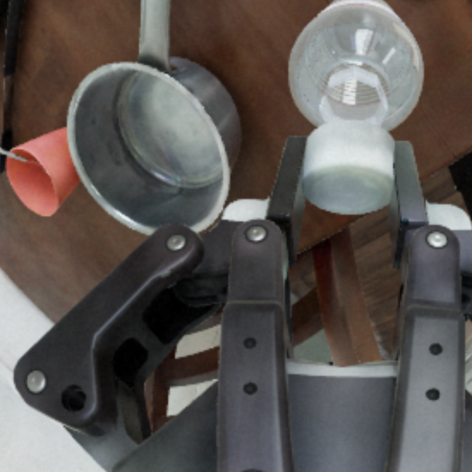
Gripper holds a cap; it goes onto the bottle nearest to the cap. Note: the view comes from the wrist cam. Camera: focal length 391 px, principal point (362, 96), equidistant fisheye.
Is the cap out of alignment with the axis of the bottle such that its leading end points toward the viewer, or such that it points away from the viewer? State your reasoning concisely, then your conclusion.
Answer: Leading end at (350, 150)
10 mm back along its center line: (349, 174)
If it were straight, that would be at (349, 164)
The difference has a component of 12.1 px away from the viewer
At about 2.82 px/mm, that's 12.1 / 2.82 = 4.3 mm
Its back end leans asin(4.3 / 10) = 25° that way, so its leading end points toward the viewer
Answer: toward

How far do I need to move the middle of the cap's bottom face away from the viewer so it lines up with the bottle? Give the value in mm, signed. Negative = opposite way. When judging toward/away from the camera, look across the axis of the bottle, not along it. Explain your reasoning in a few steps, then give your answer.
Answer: Leading end at (350, 150), bottle at (353, 108)
Gap along the axis ≈ 14.2 mm
Pushed straight on, it lands at (352, 133)
Its miss has a component of 24.5 px away from the viewer
Scale that way ≈ 2.59 px/mm
Offset = 24.5 / 2.59 = 9.5 mm
Answer: -9.5
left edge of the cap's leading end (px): (305, 147)
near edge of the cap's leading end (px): (353, 118)
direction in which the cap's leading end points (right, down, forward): [0.01, -0.68, 0.73]
